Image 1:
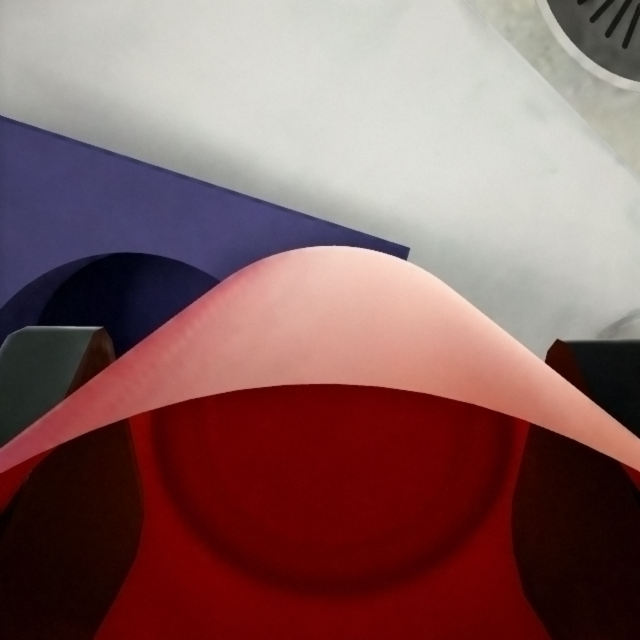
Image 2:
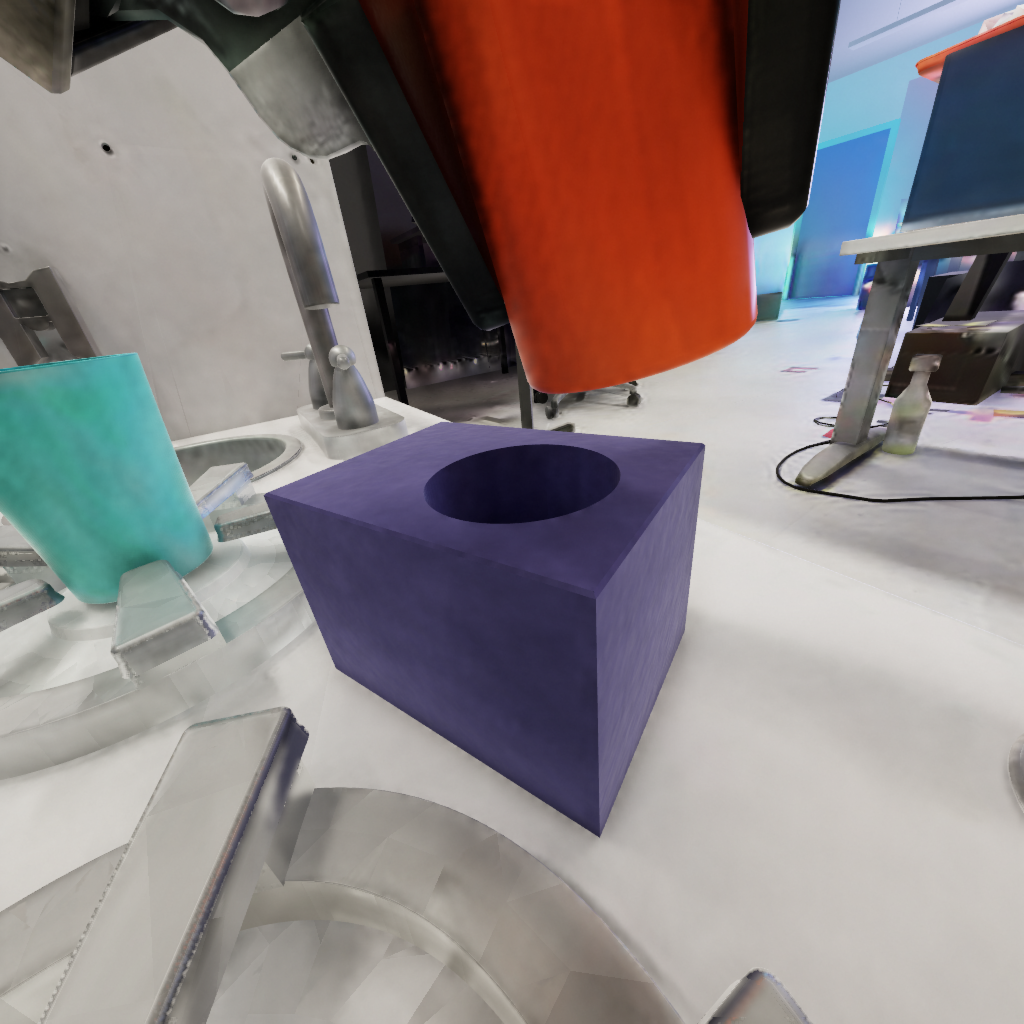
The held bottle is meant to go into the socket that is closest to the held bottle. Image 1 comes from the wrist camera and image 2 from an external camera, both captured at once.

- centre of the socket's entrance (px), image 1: [130, 410]
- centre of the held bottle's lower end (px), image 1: [331, 424]
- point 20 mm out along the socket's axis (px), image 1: [116, 458]
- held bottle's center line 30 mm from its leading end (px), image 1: [329, 584]
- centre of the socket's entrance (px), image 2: [520, 476]
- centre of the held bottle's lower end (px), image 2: [633, 356]
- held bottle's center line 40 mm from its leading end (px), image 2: [570, 17]
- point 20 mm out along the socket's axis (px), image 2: [509, 368]
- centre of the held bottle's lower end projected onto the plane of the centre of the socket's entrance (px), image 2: [630, 472]
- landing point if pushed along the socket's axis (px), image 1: [299, 385]
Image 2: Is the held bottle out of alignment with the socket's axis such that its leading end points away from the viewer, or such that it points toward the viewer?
away
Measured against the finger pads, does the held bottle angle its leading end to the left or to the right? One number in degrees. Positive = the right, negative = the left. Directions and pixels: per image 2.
0.6
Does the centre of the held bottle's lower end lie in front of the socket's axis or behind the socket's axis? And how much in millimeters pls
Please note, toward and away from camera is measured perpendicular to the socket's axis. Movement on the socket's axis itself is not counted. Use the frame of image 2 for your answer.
in front, 1.3 mm
